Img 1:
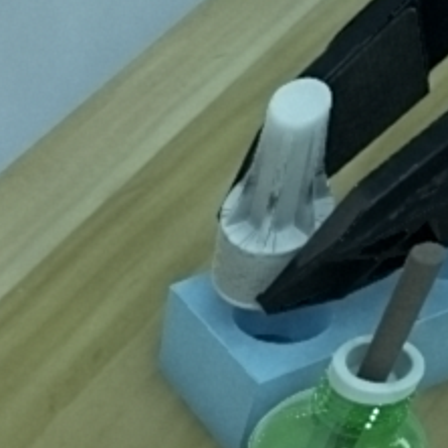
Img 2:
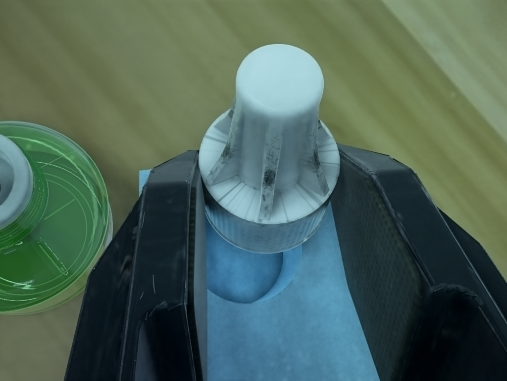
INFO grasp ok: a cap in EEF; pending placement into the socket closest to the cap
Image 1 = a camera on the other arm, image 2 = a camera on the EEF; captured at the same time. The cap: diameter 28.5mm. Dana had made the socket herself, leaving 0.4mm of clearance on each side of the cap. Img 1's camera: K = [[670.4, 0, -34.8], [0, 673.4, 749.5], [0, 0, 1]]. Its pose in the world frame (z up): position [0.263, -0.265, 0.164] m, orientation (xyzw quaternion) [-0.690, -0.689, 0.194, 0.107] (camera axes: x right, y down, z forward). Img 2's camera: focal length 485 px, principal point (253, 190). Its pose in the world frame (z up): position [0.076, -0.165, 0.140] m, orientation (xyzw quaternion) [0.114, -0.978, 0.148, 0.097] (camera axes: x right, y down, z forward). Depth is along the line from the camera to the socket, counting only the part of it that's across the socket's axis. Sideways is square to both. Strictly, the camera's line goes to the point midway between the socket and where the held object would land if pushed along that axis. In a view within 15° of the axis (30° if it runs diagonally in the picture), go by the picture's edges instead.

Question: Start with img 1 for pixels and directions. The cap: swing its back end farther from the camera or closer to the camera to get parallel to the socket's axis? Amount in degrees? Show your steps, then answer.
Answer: If it were straight, the cap would be seen about 60° from end-on
It's seen about 46° from end-on
Its back end leans 60 - 46 = 14° closer to the camera, so its leading end points farther from the camera
So: 14 degrees farther

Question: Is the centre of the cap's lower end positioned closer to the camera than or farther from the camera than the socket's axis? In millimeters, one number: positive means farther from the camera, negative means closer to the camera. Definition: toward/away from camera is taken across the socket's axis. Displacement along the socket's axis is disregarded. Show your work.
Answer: Img 1: leading end at (263, 267), socket at (282, 311)
Img 2: leading end at (264, 193), socket at (245, 242)
Let g be the gap along the axis, d the offset away from img 1's camera, and s the offset to the right in img 1
s ≈ -8.6 mm
In img 1 it looks 9.8 mm out along the axis: 0.84 g + 0.54 d + 0.01 s = 9.8
In img 2 it looks -6.0 mm across the axis (down is positive): 0.94 d + 0.35 s = -6.0
Solving: g = 13.8 mm, d = -3.2 mm
So: -3.2

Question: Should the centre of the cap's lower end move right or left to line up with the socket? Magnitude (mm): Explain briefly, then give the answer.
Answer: Leading end at (263, 267), socket at (282, 311)
Gap along the axis ≈ 13.8 mm
Pushed straight in, it lands at (251, 315)
Its miss has a component of 29.6 px left
Scale that way ≈ 3.44 px/mm
Offset = 29.6 / 3.44 = 8.6 mm
So: 8.6 mm right
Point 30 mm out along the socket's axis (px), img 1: (317, 197)
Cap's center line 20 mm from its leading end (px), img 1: (278, 198)
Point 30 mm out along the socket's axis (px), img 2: (278, 216)
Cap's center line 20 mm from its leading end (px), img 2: (270, 150)
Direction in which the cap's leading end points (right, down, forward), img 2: [-0.03, 0.41, 0.91]
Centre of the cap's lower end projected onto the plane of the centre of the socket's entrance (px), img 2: (251, 207)

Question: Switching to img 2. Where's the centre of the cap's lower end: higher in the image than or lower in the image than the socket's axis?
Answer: Higher

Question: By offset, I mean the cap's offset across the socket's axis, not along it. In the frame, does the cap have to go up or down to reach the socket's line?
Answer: It has to go down in the frame.

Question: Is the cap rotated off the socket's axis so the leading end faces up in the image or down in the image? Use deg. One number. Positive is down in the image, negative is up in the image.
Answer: 9

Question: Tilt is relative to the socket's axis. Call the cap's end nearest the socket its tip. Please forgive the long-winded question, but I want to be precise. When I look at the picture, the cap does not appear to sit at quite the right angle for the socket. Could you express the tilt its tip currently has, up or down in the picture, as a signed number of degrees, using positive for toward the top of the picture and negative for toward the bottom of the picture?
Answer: -9°
